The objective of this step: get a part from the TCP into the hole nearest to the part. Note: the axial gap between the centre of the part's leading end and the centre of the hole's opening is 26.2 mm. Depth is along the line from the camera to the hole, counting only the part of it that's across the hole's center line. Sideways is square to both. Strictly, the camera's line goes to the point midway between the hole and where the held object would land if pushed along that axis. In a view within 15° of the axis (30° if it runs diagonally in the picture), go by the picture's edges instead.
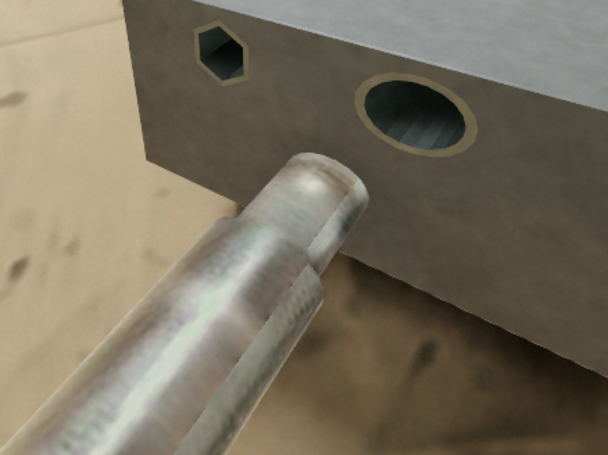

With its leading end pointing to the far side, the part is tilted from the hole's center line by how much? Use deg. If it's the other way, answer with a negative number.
0

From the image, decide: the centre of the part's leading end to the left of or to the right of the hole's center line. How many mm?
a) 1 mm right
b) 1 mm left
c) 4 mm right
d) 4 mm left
d

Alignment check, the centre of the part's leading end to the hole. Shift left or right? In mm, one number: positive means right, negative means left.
4

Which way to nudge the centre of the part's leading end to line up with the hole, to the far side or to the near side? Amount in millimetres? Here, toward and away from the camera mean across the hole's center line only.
3 mm to the far side

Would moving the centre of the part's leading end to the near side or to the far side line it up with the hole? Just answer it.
far side
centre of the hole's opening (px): [412, 115]
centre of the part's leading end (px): [327, 181]
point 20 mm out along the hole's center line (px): [360, 183]
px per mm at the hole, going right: 6.2
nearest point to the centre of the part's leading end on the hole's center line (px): [341, 209]
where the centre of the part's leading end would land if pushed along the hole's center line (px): [402, 91]
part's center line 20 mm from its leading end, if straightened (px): [245, 281]
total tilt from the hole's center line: 1°
